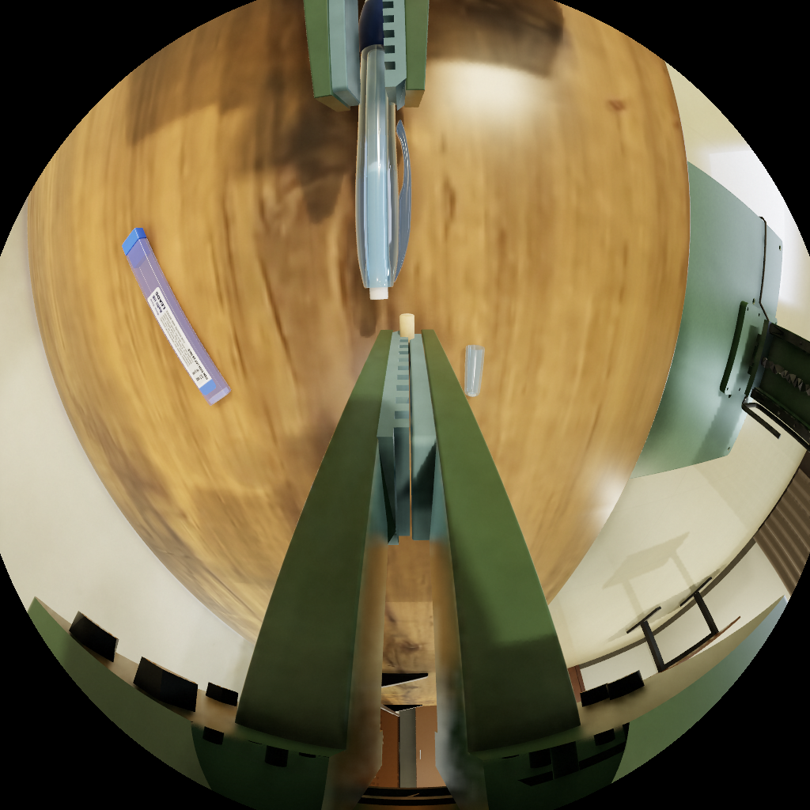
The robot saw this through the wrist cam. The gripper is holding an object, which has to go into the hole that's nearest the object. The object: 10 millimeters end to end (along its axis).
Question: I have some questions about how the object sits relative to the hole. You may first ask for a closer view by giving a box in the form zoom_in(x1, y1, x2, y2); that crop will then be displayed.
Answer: zoom_in(350, 250, 470, 370)
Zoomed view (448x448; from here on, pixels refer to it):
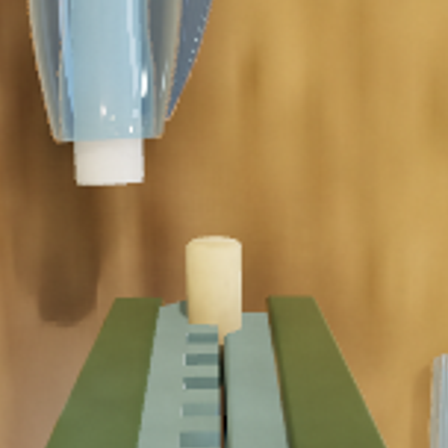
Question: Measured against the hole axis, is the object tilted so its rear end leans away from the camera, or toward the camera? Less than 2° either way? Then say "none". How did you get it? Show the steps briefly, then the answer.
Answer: Leading end at (213, 241)
10 mm back along its center line: (215, 385)
If it were straight, that would be at (216, 390)
The difference has a component of 3.6 px away from the camera
At about 3.41 px/mm, that's 3.6 / 3.41 = 1.1 mm
Its rear end leans asin(1.1 / 10) = 6° that way, so its leading end points toward the camera
Answer: away
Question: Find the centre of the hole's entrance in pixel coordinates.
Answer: (109, 182)
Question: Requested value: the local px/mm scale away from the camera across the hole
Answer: 0.9
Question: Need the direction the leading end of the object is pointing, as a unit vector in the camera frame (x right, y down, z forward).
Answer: [-0.02, -0.87, -0.48]
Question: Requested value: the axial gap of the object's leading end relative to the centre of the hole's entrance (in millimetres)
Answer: 4.1 mm
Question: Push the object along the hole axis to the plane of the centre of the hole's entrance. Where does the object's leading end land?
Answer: (212, 179)
